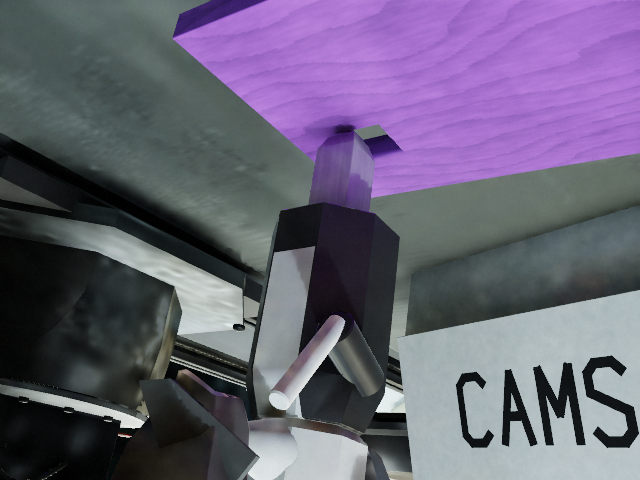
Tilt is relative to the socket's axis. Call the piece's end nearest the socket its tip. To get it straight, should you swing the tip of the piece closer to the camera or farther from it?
closer
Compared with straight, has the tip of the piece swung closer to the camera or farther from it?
farther
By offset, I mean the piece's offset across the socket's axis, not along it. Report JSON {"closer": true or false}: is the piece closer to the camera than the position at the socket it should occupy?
{"closer": true}
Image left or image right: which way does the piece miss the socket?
Image left
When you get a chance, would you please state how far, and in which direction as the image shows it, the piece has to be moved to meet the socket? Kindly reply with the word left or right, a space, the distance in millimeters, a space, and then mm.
right 4.8 mm
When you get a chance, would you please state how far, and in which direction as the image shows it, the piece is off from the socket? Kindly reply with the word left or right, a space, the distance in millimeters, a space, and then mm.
left 4.8 mm
